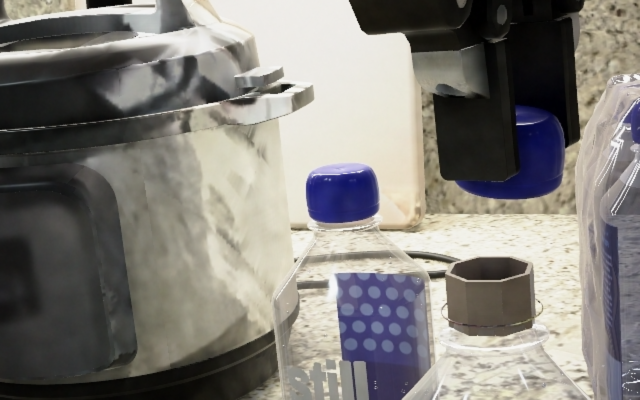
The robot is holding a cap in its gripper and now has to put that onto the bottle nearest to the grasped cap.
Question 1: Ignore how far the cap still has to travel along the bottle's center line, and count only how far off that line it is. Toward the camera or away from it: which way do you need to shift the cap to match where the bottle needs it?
Toward
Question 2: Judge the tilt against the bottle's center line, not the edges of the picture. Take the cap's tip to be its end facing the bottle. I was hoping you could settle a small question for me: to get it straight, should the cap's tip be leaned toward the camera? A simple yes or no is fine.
Yes
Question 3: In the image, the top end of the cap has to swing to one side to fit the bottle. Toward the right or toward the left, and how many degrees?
Toward the left, 4.8°
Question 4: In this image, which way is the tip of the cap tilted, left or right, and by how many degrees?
Left, 4.8 degrees
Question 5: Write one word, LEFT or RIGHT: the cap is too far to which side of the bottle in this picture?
RIGHT
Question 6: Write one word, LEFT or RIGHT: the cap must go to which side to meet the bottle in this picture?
LEFT
